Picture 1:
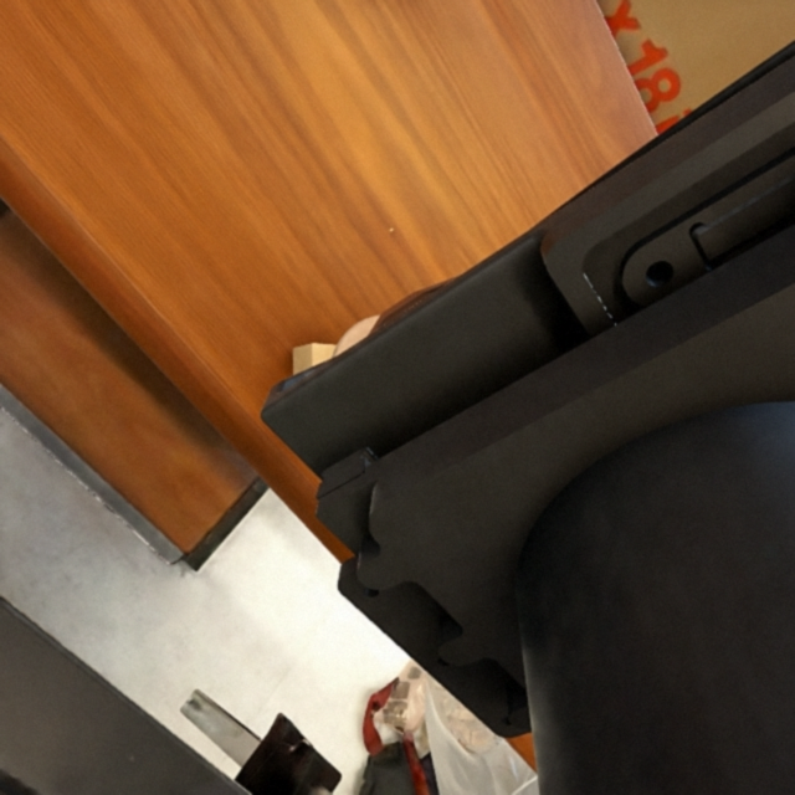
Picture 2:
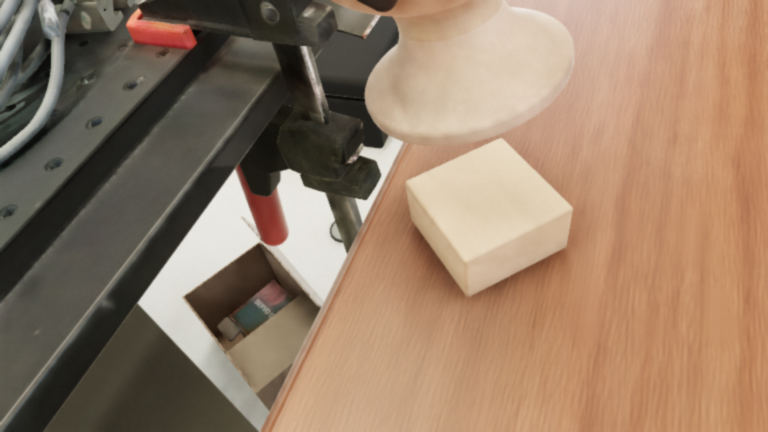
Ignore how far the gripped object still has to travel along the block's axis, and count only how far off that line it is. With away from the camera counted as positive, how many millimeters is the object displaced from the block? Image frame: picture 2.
4.0 mm
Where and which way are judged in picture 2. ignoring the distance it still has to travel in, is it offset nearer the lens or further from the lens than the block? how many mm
further from the lens, 4.0 mm
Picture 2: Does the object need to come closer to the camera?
Yes.
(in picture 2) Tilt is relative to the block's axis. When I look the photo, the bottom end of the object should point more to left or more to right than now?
left
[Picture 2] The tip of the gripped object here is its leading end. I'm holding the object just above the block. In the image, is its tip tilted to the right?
Yes
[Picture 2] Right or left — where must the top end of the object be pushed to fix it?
It must be pushed to the right.
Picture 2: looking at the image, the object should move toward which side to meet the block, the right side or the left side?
the right side
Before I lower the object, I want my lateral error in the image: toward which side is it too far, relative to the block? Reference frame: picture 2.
The left.
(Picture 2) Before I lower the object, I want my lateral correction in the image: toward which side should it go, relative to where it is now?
The right.
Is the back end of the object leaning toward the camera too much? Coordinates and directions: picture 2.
No
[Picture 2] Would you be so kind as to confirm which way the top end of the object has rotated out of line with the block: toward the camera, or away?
Away
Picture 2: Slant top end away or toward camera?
toward
